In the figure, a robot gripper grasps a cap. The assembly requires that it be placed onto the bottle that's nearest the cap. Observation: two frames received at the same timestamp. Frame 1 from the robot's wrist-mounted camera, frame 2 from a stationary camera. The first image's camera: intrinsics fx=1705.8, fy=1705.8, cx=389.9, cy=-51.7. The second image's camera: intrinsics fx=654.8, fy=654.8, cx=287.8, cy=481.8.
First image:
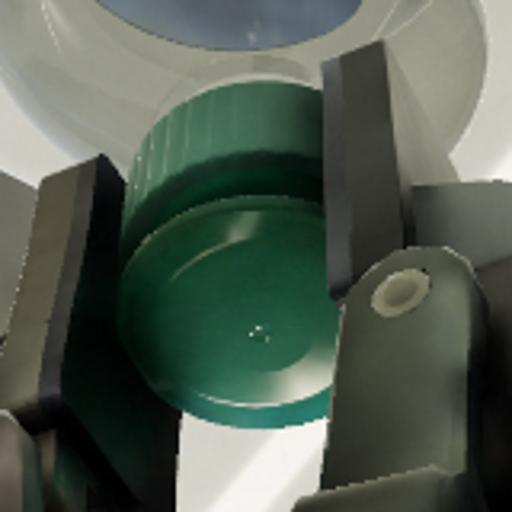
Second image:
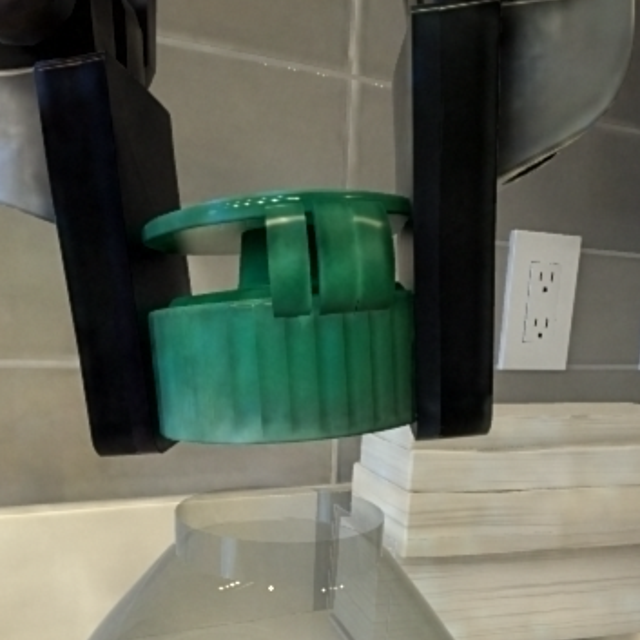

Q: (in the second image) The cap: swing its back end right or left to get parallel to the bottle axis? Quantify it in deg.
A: 6° right
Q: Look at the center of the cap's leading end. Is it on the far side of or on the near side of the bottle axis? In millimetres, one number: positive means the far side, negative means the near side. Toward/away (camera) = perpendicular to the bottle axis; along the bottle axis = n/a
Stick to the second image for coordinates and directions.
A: 1.5
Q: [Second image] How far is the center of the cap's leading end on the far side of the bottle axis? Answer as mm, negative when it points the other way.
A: 1.5
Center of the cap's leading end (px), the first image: x=265, y=195
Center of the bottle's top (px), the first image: x=254, y=143
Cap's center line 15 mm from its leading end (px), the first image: x=262, y=285
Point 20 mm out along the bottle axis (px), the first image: x=265, y=241
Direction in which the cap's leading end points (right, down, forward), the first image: [-0.05, -0.47, 0.88]
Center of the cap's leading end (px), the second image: x=295, y=419
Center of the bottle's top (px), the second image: x=279, y=545
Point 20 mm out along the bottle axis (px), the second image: x=283, y=366
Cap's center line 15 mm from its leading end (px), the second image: x=284, y=277
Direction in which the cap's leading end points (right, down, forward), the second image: [0.08, 0.97, 0.24]
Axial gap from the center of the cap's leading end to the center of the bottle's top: 14.3 mm
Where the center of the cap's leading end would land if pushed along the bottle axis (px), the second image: x=291, y=541
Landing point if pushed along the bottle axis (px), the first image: x=257, y=127
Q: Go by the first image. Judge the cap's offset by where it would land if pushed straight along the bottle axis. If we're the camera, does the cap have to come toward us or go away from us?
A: away from us
